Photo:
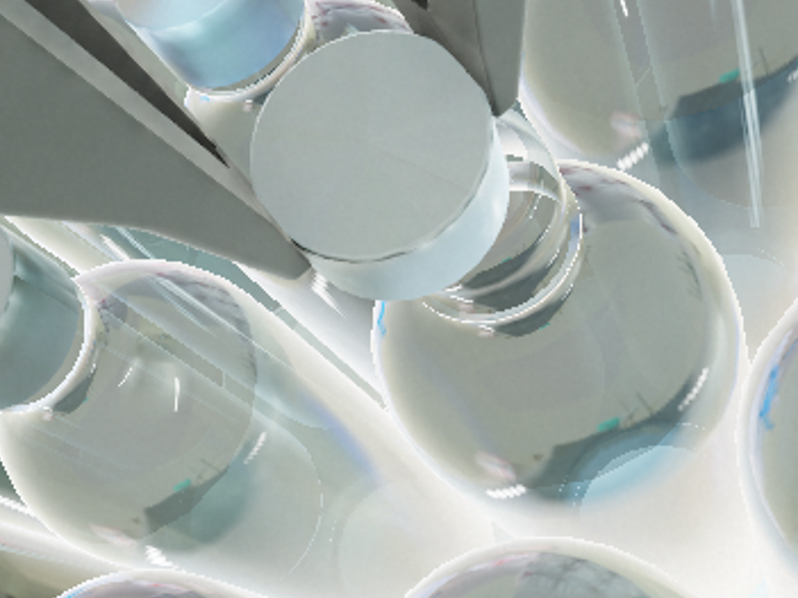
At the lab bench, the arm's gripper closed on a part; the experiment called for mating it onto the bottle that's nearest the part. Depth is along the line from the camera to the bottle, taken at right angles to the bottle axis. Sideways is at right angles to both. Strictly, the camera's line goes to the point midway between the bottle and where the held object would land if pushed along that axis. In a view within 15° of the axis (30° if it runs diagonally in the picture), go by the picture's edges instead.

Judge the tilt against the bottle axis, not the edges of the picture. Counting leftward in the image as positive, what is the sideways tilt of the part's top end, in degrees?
-3°
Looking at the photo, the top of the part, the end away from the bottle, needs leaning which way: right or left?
left
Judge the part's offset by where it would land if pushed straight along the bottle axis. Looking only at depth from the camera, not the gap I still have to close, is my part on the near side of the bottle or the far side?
It's on the near side.
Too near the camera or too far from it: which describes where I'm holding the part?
Too near the camera.
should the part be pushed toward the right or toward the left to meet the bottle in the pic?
toward the right
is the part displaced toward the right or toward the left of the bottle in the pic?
toward the left
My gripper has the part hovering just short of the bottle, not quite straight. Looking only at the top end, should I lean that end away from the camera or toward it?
Away from the camera.
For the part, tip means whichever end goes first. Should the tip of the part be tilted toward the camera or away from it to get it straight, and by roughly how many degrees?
Toward the camera, 11°
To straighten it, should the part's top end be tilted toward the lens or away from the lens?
Away from the lens, 11 degrees.
